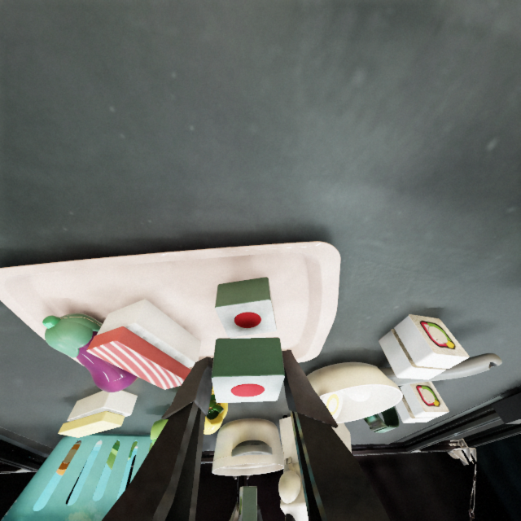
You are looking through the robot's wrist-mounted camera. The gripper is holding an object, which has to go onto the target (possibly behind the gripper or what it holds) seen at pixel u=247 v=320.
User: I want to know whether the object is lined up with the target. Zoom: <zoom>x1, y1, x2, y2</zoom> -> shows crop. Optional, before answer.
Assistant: <zoom>160, 260, 330, 430</zoom>
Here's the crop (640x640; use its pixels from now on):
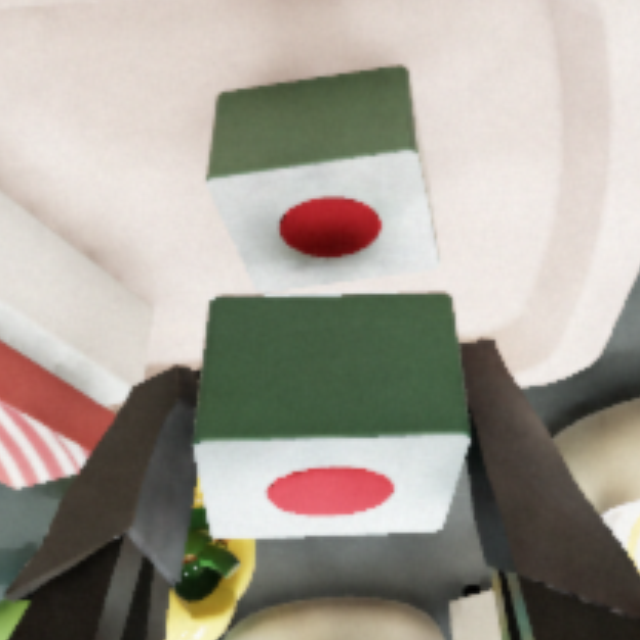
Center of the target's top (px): (330, 229)
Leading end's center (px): (329, 350)
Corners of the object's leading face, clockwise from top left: (207, 292), (454, 288), (429, 398), (223, 403)
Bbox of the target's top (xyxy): [200, 149, 442, 296]
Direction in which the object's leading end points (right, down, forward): [-0.05, -0.65, 0.76]
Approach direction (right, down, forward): [-0.06, -0.64, 0.76]
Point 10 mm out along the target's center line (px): (331, 279)
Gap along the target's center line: 21.3 mm
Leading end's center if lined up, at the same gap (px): (331, 341)
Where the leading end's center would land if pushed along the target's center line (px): (328, 239)
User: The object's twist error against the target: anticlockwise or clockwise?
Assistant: The twist error is clockwise.
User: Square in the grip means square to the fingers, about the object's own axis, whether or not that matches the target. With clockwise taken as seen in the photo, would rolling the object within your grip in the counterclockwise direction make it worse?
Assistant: No
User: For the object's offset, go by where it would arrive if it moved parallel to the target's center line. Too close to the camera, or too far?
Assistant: Too far.
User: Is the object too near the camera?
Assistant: No
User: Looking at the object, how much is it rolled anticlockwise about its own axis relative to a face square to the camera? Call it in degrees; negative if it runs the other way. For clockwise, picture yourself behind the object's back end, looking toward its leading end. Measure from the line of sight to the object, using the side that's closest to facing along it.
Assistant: -1.5
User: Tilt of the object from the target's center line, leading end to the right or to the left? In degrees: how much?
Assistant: 0.2° right
